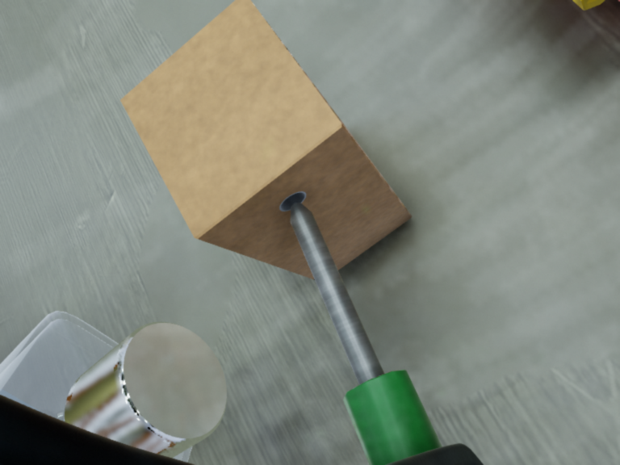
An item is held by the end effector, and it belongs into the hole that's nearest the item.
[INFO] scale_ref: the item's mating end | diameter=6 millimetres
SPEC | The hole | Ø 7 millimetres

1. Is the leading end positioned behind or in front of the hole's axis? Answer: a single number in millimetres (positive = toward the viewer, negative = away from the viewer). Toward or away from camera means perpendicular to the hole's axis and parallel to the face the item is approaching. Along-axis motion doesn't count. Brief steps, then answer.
Leading end at [295, 205], hole at [292, 201]
Gap along the axis ≈ 1.2 mm
Pushed straight in, it lands at [293, 201]
Its miss has a component of 0.4 px away from the viewer
Scale that way ≈ 1.66 px/mm
Offset = 0.4 / 1.66 = 0.2 mm
=> -0.2
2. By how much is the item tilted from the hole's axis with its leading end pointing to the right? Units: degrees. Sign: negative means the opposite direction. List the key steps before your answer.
Leading end at [295, 205]
50 mm back along its center line: [377, 391]
If it were straight, that would be at [407, 378]
The difference has a component of 32.0 px to the left
At about 4.59 px/mm, that's 32.0 / 4.59 = 7.0 mm
Its tail end leans asin(7.0 / 50) = 8° that way, so its leading end points to the right
=> +8
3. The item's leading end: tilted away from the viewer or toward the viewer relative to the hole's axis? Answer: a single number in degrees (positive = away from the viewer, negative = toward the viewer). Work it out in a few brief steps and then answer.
If it were straight, the item would be seen about 65° from end-on
It's seen about 61° from end-on
Its tail end leans 65 - 61 = 4° toward the viewer, so its leading end points away from the viewer
=> +4
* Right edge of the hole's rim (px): [304, 194]
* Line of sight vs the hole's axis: 65°
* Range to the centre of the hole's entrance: 13.6 cm
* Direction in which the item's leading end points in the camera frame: [-0.36, -0.82, 0.44]
